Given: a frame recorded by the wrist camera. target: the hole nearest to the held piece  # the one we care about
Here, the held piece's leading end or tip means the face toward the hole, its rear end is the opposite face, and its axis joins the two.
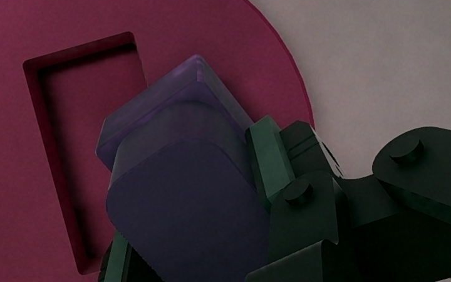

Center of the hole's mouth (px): (106, 151)
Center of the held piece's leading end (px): (220, 174)
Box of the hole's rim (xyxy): [21, 30, 193, 276]
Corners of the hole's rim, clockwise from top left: (21, 61), (132, 30), (193, 243), (79, 276)
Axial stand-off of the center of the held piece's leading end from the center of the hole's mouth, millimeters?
Can't tell exactly when looking along the axis: about 11 to 31 mm. A side view would help.
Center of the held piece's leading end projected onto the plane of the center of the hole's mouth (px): (213, 170)
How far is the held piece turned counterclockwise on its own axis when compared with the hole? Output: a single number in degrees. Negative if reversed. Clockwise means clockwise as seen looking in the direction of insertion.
+21
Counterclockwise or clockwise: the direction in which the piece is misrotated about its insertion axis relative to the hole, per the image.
counterclockwise
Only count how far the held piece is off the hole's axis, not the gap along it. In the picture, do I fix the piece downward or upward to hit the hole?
Fix it upward in the picture.
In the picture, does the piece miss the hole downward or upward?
It misses downward in the picture.
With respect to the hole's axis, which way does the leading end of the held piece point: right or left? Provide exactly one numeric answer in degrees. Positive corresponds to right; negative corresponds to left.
+3
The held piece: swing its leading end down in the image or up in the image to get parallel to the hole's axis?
Down
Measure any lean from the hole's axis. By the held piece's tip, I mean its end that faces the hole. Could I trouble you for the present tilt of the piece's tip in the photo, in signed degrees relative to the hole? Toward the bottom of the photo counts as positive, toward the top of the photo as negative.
-25°
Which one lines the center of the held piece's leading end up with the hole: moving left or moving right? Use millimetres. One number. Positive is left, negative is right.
+32
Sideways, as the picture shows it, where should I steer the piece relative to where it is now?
Further left
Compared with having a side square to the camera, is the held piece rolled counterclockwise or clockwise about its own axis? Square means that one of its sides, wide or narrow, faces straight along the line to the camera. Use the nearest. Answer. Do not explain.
Counterclockwise
